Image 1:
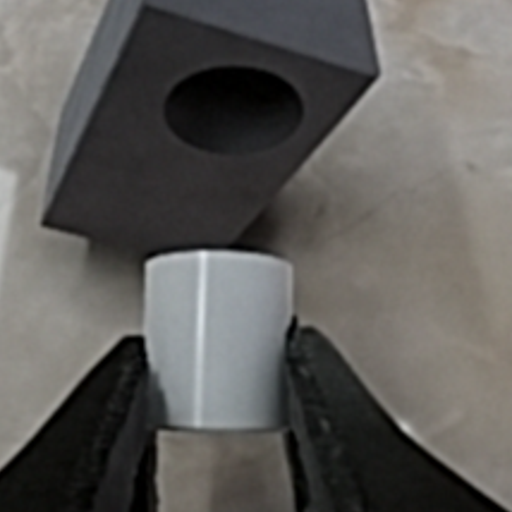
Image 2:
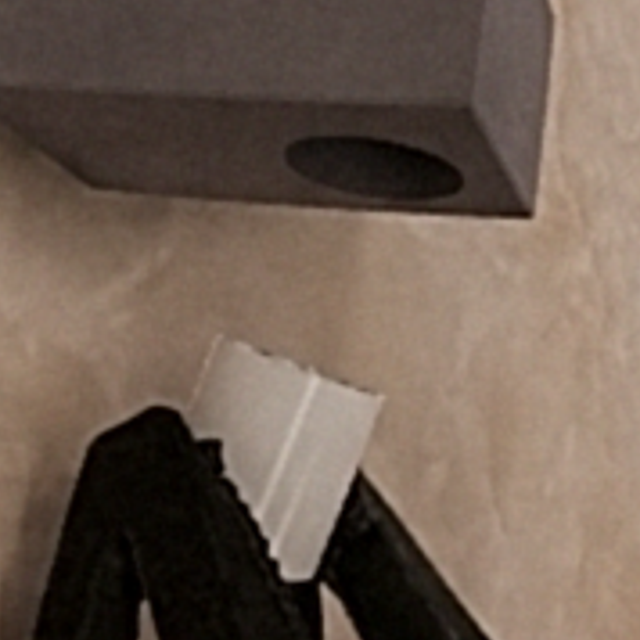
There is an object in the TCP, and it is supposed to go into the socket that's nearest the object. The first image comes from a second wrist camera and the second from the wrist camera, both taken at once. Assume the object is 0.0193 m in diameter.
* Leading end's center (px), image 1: (219, 268)
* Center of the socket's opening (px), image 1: (233, 113)
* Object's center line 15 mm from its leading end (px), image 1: (217, 379)
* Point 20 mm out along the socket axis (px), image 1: (233, 230)
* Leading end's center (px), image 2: (300, 366)
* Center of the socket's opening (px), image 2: (373, 170)
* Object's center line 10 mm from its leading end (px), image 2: (267, 450)
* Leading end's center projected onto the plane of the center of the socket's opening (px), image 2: (336, 168)
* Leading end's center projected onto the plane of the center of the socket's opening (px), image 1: (221, 130)
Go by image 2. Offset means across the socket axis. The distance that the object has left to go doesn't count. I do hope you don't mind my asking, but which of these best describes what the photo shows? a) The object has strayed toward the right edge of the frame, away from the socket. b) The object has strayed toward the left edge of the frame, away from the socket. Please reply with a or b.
b
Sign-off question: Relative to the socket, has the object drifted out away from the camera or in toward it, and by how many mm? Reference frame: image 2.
Out away from the camera, 2 mm
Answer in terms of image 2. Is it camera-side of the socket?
No.
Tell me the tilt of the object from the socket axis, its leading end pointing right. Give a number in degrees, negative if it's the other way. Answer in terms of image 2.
11
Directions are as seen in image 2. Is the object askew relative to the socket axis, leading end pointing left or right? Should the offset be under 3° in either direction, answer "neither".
Right
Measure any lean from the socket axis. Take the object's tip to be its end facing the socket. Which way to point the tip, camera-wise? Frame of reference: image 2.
Away from the camera.
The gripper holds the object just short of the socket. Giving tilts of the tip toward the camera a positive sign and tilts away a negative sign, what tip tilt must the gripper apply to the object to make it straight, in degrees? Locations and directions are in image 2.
-10°
